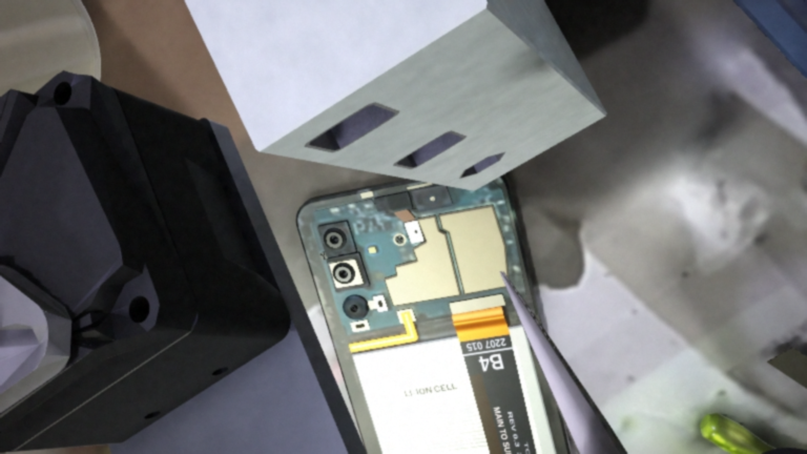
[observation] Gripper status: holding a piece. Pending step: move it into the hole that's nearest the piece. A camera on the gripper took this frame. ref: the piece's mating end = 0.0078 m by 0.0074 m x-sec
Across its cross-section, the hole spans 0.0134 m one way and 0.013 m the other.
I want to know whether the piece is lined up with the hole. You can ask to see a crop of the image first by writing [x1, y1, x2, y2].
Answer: [290, 40, 680, 430]
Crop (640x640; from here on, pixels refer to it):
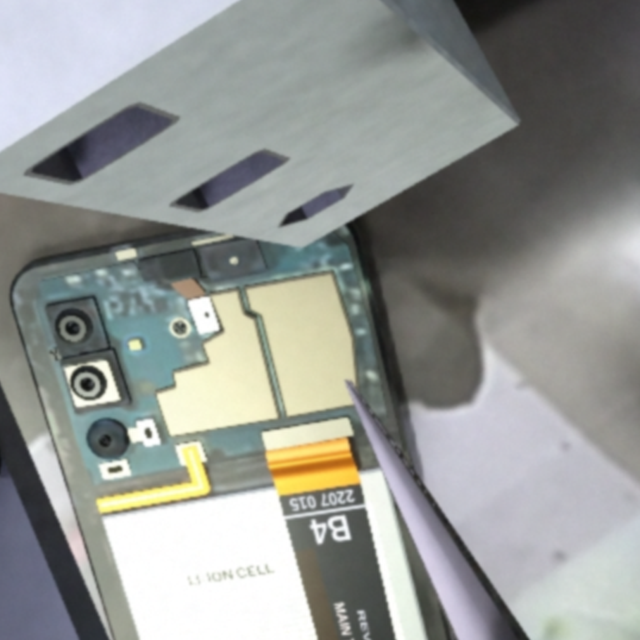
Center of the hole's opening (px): (230,181)
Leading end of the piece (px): (347,380)
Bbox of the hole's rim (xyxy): [171, 151, 287, 210]
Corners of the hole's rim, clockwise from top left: (171,203), (258,151), (287,161), (204,210)
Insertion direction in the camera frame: [-0.44, -0.88, 0.17]
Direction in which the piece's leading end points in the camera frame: [-0.46, -0.86, 0.21]
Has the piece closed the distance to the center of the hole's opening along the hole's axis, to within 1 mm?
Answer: No
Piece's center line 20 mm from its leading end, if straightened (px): (420,521)
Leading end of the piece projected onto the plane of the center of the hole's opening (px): (240,172)
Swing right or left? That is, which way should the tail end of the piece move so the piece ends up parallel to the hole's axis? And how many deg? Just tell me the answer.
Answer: 1° left
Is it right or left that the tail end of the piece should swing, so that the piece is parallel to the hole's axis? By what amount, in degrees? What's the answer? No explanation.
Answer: 1° left
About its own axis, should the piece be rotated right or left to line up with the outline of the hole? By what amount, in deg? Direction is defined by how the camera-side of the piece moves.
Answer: 6° left
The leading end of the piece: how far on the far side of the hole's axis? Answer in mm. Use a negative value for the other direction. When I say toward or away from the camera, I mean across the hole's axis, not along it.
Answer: -2
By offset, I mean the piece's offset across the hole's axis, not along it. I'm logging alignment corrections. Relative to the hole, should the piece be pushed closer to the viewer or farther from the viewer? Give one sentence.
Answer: It should be pushed farther from the viewer.
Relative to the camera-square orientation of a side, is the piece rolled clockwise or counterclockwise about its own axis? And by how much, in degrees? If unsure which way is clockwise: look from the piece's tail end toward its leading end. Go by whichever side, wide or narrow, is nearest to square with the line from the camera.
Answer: 7° counterclockwise
